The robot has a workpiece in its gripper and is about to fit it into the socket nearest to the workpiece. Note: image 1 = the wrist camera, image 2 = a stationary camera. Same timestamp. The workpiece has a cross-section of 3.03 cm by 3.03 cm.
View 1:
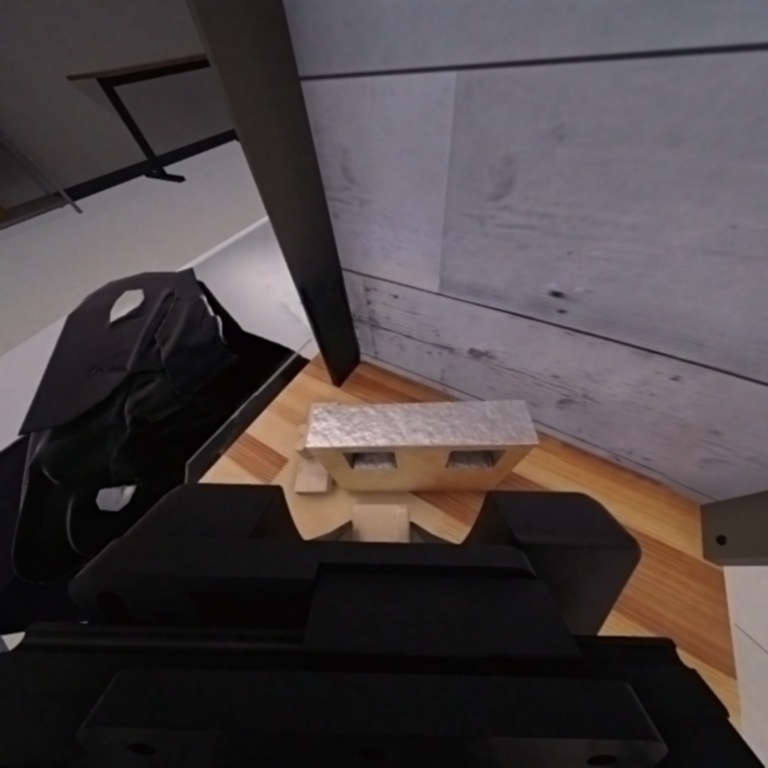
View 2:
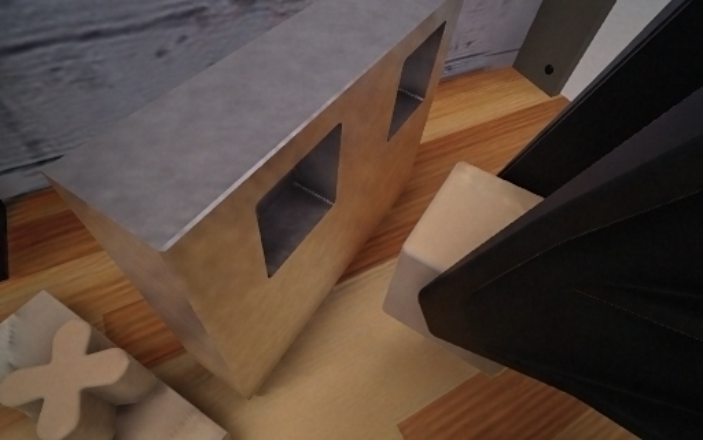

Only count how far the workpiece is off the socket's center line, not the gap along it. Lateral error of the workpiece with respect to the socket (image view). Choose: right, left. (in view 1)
Right
